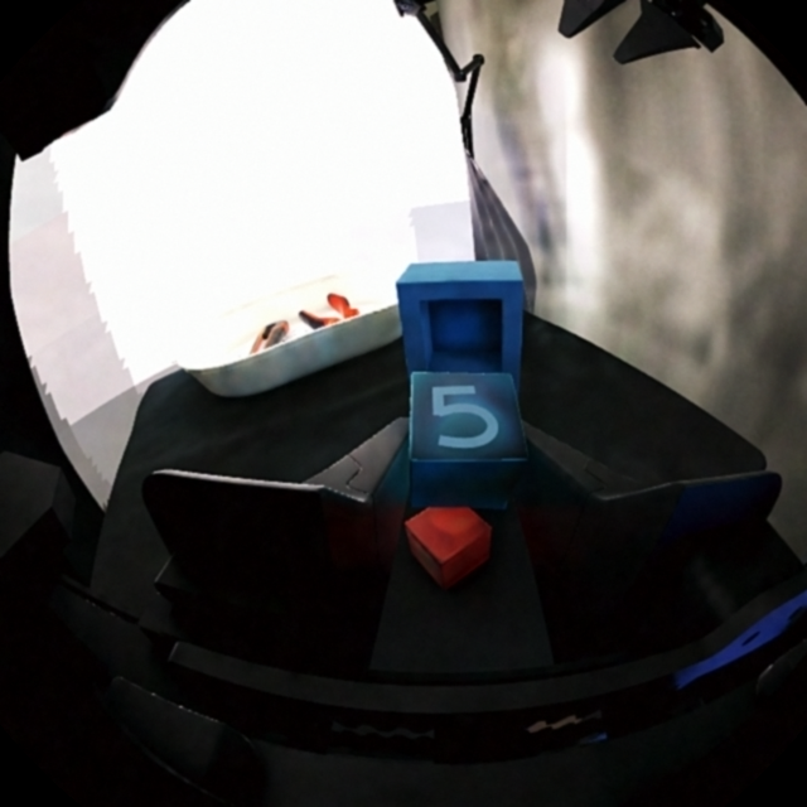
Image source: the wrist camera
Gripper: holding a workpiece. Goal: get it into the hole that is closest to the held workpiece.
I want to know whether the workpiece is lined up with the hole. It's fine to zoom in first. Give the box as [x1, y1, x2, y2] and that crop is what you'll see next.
[300, 200, 600, 500]
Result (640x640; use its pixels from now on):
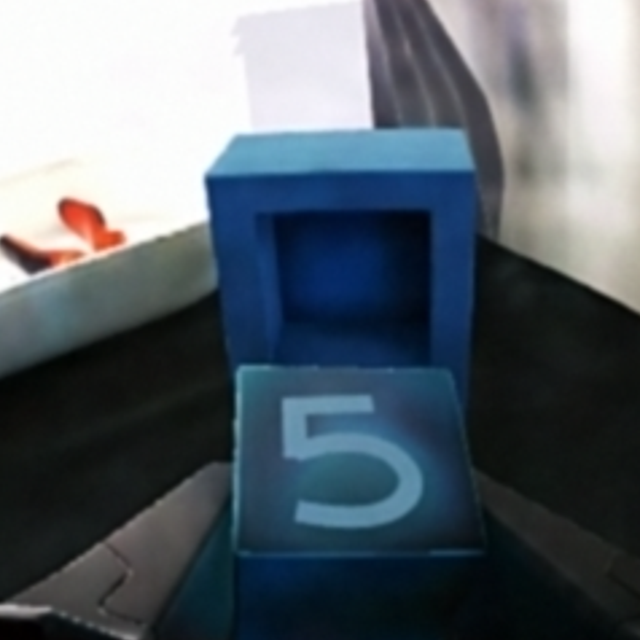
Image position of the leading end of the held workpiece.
[336, 433]
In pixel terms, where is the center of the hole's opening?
[347, 291]
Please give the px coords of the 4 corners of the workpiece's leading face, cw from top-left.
[237, 363], [451, 367], [414, 490], [238, 489]
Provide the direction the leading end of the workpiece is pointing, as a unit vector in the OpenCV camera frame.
[0.03, -0.77, 0.63]
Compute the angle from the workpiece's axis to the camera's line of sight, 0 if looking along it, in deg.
51 degrees
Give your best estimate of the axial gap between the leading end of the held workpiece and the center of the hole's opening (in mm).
35.5 mm
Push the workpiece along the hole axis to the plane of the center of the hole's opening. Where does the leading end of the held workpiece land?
[352, 323]
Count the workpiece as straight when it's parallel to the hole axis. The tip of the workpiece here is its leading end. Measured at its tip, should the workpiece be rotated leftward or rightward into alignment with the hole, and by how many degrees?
Rightward, 11°
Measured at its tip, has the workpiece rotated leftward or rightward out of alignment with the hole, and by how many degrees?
Leftward, 11°
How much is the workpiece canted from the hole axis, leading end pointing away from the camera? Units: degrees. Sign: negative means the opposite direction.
-13
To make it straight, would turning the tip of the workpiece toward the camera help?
No
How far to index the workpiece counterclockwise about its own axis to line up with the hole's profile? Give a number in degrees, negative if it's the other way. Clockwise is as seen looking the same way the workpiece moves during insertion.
8
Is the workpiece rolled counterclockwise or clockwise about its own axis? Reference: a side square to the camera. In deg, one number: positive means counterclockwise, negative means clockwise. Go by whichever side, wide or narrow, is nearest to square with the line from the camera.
-9
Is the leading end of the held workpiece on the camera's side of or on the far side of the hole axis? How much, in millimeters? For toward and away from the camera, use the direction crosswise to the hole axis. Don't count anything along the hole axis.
far side, 6.5 mm
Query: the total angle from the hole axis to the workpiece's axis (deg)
17 degrees
